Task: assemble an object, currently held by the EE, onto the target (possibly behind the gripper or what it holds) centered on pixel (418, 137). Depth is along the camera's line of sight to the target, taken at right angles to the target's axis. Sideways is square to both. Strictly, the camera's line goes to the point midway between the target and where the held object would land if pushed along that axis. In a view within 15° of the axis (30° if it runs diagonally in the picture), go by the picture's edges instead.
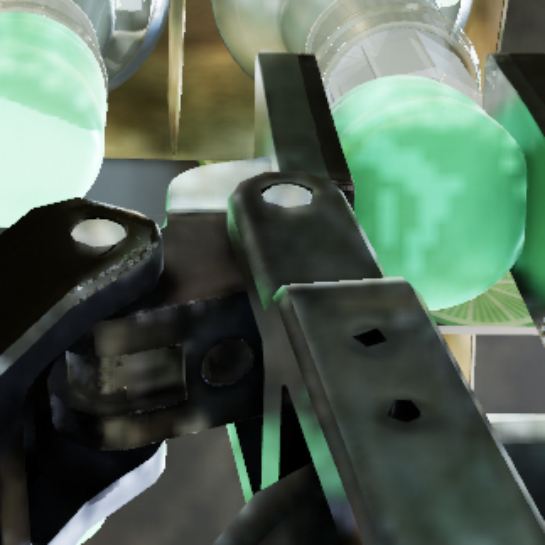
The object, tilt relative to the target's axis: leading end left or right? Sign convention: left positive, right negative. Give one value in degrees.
5
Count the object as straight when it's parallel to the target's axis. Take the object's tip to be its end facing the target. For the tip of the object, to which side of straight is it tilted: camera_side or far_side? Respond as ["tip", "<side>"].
["tip", "far_side"]
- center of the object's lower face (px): (398, 170)
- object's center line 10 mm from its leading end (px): (414, 191)
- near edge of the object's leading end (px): (357, 85)
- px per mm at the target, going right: 7.5
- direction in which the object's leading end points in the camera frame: [-0.04, -0.23, 0.97]
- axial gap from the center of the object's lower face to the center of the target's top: 10 mm
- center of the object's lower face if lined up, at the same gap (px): (433, 168)
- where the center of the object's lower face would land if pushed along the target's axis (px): (384, 138)
